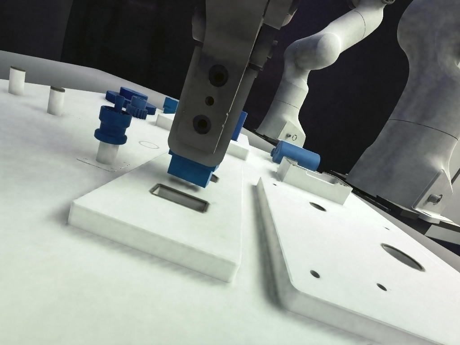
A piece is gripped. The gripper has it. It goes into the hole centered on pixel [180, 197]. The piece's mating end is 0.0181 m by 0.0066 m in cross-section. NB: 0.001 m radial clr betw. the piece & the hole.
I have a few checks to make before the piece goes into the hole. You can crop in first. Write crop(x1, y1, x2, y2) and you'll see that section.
crop(120, 150, 220, 250)
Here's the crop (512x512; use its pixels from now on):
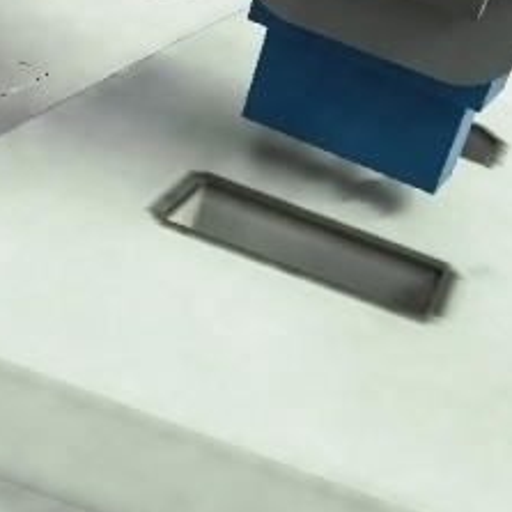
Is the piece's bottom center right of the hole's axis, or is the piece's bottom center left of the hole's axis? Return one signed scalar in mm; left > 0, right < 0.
-0.5
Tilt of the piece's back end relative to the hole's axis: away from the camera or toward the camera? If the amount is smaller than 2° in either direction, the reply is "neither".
neither
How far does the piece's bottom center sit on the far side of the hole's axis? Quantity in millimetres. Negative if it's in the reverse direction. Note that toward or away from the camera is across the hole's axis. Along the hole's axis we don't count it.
+14.0
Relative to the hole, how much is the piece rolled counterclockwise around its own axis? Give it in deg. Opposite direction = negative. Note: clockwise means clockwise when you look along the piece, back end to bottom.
-4.3
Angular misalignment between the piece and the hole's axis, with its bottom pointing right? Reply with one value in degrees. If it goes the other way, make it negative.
0.0
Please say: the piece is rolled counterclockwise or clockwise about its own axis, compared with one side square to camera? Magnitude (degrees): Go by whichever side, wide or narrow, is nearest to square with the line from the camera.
Clockwise, 11.4°
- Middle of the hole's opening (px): (309, 242)
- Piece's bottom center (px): (349, 146)
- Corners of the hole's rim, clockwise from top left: (160, 215), (203, 176), (443, 267), (425, 314)
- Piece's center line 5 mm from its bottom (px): (367, 94)
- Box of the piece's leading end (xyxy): [240, 99, 452, 197]
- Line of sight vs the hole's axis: 64.0°
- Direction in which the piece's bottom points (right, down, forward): [-0.36, 0.89, 0.27]
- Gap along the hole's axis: 3.1 mm
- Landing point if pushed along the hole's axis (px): (338, 177)
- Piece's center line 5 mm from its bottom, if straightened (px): (367, 94)
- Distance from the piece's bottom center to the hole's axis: 14.0 mm
